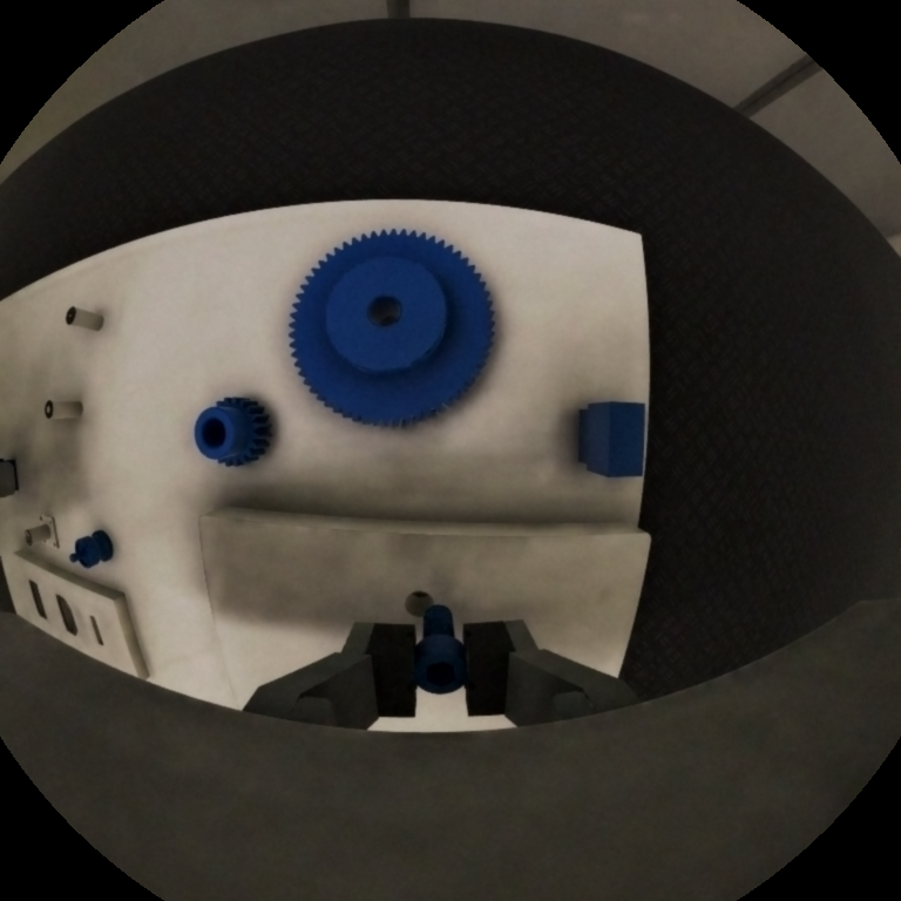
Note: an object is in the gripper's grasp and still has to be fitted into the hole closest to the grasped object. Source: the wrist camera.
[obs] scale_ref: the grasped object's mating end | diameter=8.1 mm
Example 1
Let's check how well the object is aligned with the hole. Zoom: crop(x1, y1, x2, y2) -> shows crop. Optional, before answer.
crop(380, 550, 510, 680)
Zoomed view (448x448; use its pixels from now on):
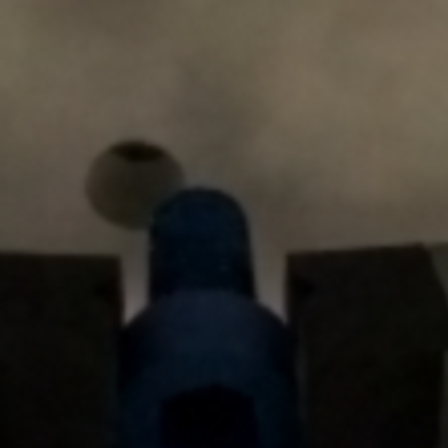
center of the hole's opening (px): (135, 186)
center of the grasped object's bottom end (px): (198, 226)
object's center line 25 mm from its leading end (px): (207, 403)
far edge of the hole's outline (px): (135, 228)
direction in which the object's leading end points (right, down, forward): [-0.05, -0.06, 1.00]
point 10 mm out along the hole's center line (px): (132, 243)
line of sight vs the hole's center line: 29°
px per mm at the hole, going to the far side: 9.6
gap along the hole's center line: 8.2 mm
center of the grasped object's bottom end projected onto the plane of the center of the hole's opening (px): (196, 181)
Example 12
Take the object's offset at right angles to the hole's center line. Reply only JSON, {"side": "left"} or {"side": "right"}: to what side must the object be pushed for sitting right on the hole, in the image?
{"side": "left"}
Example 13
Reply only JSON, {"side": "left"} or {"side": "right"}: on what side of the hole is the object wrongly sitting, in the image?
{"side": "right"}
